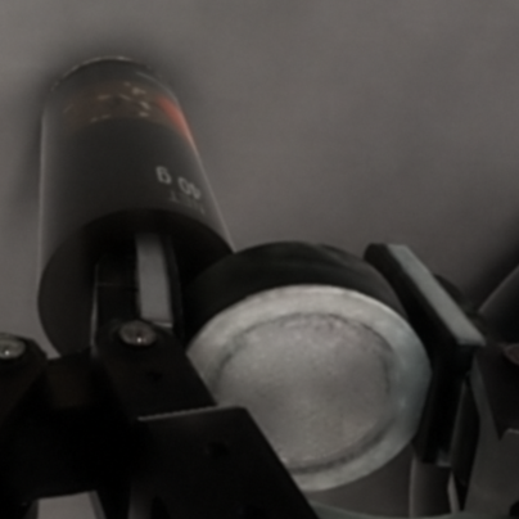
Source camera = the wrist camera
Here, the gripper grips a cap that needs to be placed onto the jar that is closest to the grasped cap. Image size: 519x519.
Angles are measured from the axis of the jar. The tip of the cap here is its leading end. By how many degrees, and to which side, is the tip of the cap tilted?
3° to the right
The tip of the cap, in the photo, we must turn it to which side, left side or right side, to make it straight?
left
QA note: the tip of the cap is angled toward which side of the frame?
Right
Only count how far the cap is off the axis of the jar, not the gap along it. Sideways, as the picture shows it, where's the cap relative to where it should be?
Too far right
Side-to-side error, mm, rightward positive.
22 mm
